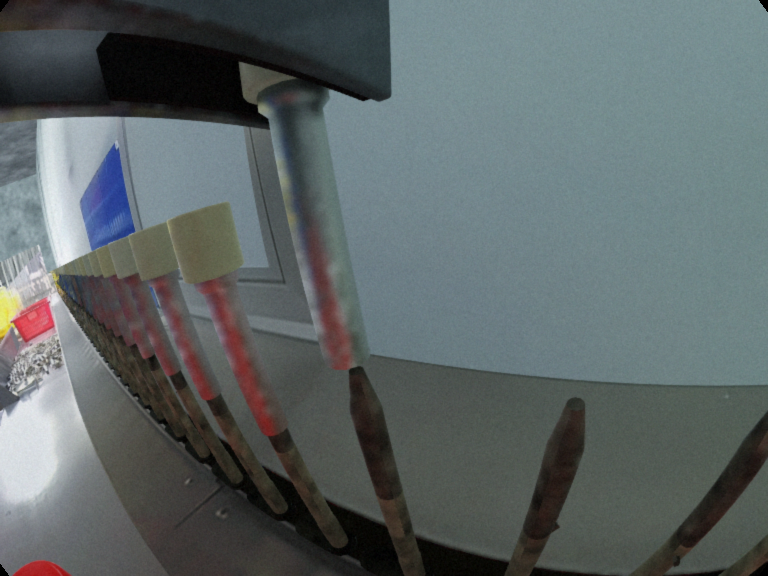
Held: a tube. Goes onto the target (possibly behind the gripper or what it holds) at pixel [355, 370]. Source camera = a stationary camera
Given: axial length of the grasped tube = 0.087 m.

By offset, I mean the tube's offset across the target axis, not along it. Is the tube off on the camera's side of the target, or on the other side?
the other side
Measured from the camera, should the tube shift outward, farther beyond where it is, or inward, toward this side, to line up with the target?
Inward
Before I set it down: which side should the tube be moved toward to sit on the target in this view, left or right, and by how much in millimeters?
Right, 1.2 millimeters
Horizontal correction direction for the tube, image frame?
right
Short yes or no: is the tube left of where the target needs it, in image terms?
Yes
